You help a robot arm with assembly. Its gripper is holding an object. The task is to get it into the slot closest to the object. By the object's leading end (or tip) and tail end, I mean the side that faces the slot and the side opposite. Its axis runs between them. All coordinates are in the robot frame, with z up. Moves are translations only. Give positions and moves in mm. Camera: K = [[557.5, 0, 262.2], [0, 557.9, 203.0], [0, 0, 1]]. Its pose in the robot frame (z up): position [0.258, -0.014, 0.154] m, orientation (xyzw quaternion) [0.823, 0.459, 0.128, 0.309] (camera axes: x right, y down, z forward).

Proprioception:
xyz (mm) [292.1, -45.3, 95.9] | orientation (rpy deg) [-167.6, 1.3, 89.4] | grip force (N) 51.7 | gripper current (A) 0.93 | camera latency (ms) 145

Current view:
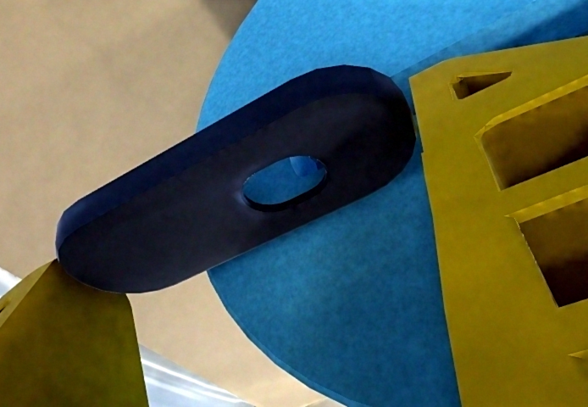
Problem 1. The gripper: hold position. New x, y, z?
[292.1, -45.3, 95.9]

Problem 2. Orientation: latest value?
[-167.6, 1.3, 89.4]
